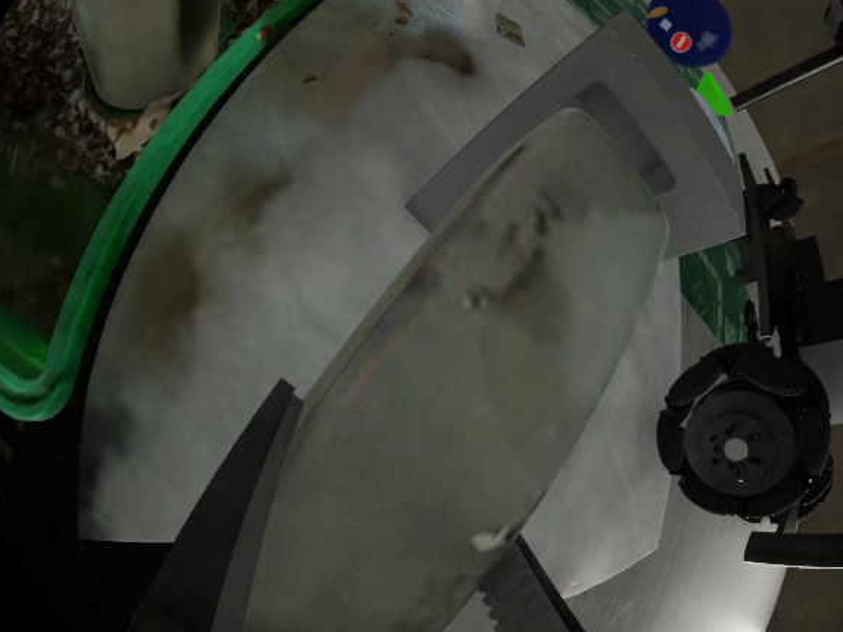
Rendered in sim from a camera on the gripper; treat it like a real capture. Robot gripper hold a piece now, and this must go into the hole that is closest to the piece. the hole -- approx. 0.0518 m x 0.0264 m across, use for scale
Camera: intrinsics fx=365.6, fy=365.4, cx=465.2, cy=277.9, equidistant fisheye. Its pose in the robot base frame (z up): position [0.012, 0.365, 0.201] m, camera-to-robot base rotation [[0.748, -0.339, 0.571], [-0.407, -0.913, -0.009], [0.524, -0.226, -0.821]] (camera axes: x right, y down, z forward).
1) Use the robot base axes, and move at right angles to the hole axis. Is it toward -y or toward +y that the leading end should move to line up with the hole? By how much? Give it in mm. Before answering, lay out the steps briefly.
Move to the right ≈ 1.0 mm, along [0.37, -0.76, 0.53]
Move away from the viewer ≈ 8.8 mm, along [0.24, -0.48, -0.85]
y: 1.0 × -0.76 + 8.8 × -0.48 = -5.0 mm
So: -y, 5.0 mm
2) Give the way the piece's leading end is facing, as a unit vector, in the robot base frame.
[0.87, 0.47, 0.16]
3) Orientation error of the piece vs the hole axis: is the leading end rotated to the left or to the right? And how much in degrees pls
right, 3°
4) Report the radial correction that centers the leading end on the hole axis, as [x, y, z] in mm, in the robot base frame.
[2.4, -4.9, -6.9]
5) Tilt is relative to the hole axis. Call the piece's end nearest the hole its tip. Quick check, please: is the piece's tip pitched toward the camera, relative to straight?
Yes
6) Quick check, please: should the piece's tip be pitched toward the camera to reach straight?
No
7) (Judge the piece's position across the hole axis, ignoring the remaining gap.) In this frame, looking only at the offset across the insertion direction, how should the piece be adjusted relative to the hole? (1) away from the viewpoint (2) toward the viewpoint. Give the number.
1
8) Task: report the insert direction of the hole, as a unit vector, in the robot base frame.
[0.90, 0.44, 0.00]
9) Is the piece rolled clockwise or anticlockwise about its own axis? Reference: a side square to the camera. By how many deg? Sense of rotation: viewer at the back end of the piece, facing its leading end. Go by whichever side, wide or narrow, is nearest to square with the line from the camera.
clockwise, 28°
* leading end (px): (600, 176)
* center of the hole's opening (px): (616, 147)
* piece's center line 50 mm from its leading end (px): (522, 310)
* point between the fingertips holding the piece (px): (391, 481)
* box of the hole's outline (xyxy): [549, 76, 679, 208]
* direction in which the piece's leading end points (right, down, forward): [0.55, -0.76, 0.36]
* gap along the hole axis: 35.3 mm
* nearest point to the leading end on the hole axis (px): (594, 198)
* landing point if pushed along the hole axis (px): (621, 128)
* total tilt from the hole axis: 9°
